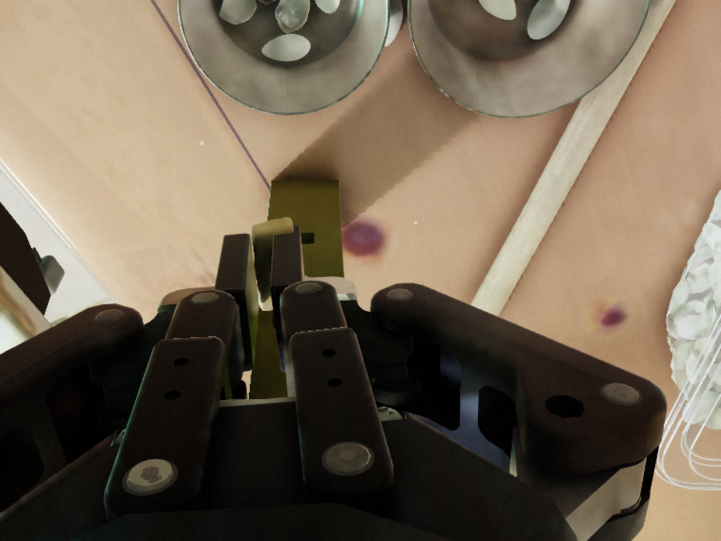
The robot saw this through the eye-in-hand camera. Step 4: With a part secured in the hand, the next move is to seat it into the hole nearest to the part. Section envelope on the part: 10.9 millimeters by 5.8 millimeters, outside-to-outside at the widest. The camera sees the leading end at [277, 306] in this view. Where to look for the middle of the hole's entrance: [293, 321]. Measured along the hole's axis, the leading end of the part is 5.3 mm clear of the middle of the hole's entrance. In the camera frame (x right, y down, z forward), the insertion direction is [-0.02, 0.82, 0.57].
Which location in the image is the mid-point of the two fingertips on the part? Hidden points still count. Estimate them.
[266, 269]
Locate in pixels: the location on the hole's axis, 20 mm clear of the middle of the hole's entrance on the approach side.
[290, 262]
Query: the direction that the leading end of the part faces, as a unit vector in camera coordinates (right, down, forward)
[-0.01, 0.81, 0.59]
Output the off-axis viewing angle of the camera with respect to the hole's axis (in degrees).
51°
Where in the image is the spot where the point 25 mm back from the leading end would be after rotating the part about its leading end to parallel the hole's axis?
[273, 229]
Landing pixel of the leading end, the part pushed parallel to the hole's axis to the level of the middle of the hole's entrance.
[278, 321]
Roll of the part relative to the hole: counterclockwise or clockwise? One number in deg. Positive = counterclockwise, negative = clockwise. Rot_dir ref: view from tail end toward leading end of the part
9
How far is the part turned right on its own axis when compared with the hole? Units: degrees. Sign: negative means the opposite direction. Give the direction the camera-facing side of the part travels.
9
